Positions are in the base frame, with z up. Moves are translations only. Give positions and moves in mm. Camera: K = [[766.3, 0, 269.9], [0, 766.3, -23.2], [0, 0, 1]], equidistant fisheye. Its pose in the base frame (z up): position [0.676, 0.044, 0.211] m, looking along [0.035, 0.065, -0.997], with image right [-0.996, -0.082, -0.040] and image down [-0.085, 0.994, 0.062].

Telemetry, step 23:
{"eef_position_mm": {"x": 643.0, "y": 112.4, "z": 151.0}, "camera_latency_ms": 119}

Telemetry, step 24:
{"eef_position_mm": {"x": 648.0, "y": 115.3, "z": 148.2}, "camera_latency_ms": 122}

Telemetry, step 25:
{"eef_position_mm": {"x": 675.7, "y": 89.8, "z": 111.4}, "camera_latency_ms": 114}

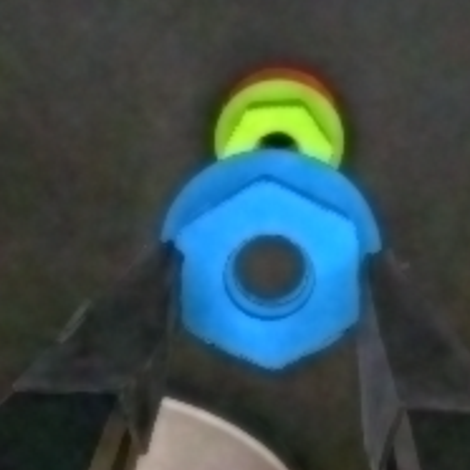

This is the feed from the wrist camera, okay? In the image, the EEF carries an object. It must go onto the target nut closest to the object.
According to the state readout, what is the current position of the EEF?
{"x": 675.7, "y": 89.8, "z": 111.4}
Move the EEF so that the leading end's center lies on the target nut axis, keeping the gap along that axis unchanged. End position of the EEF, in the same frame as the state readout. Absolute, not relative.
{"x": 676.3, "y": 95.8, "z": 111.4}
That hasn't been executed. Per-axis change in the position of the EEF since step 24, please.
{"x": 27.7, "y": -25.5, "z": -36.8}
